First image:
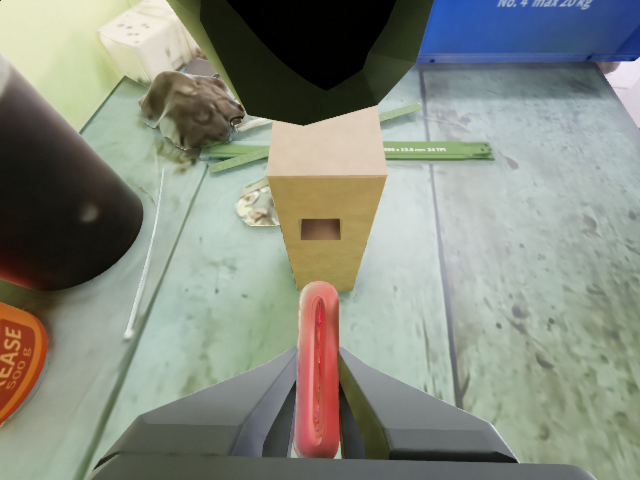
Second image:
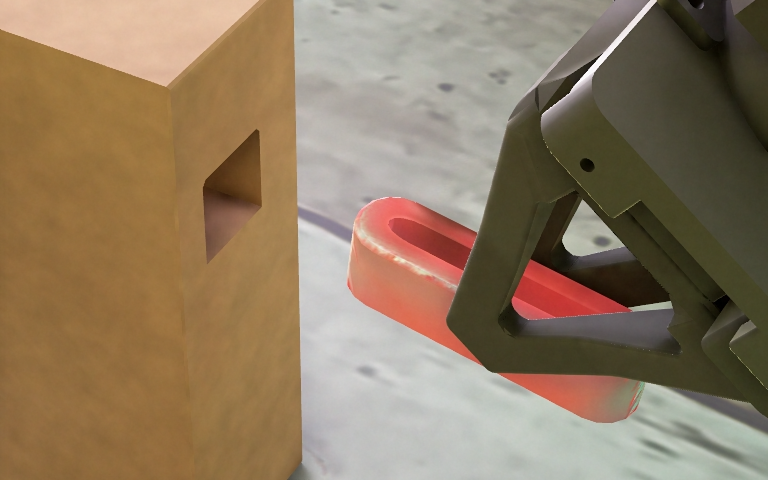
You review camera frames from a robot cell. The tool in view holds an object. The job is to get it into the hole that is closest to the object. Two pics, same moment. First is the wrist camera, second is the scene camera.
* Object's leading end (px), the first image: (320, 284)
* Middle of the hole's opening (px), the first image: (320, 230)
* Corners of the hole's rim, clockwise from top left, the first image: (297, 218), (343, 218), (340, 240), (300, 240)
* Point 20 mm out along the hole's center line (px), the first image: (320, 266)
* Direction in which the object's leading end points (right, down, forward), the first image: [0.02, -0.94, 0.35]
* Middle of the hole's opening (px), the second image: (233, 195)
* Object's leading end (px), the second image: (357, 234)
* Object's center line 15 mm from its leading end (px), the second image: (420, 267)
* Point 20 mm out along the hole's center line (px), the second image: (316, 225)
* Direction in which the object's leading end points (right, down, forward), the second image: [-0.85, -0.44, 0.28]
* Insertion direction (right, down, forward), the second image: [-0.88, -0.32, 0.36]
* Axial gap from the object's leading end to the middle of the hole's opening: 0.0297 m
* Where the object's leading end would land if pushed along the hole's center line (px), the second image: (232, 189)
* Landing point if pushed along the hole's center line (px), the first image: (320, 228)
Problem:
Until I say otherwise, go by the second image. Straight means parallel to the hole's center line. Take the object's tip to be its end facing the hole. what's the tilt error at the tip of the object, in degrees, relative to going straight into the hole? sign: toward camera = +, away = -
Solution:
+4.8°
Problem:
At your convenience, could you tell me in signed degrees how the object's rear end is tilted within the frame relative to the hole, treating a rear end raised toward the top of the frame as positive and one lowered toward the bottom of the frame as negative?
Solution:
-6.8°
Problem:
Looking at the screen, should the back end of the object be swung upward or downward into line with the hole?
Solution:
upward
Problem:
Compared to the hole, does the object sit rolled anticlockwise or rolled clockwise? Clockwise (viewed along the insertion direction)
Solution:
Anticlockwise
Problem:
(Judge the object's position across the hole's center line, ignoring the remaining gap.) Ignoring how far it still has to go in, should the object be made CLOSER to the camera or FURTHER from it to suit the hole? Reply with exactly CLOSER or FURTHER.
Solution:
FURTHER
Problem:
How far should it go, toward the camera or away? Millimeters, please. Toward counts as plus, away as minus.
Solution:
-1.2 mm
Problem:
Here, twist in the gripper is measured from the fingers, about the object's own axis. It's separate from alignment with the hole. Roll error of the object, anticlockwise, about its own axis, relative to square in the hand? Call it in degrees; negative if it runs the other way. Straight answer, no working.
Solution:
3.6
